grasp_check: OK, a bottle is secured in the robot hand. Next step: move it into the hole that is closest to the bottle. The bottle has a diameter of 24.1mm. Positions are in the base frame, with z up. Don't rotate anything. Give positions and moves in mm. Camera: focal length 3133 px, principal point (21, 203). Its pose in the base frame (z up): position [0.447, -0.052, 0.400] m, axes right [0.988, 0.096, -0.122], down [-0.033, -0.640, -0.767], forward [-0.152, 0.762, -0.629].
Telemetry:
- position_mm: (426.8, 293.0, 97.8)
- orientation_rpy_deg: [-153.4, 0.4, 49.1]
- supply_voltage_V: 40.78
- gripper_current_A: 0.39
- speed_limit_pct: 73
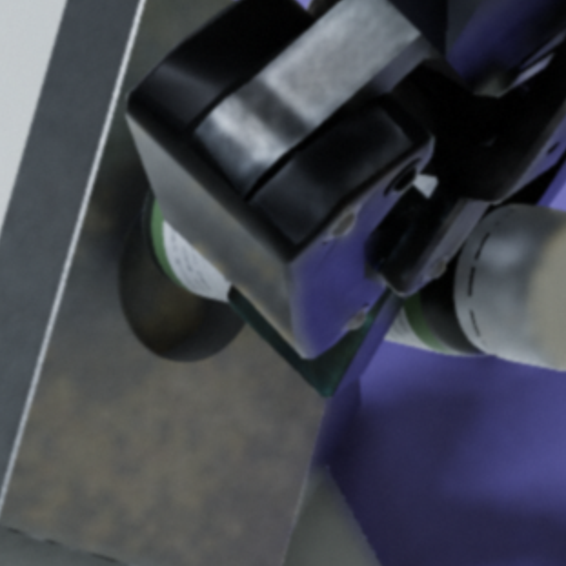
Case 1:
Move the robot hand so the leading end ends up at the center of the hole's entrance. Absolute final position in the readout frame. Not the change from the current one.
(425.5, 291.6, 87.1)
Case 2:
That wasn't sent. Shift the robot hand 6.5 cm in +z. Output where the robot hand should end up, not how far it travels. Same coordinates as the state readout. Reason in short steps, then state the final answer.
Now at (426.8, 293.0, 97.8)
Move by (0.0, 0.0, 65.0)
x: 426.8 + 0.0 = 426.8
y: 293.0 + 0.0 = 293.0
z: 97.8 + 65.0 = 162.8
Answer: (426.8, 293.0, 162.8)
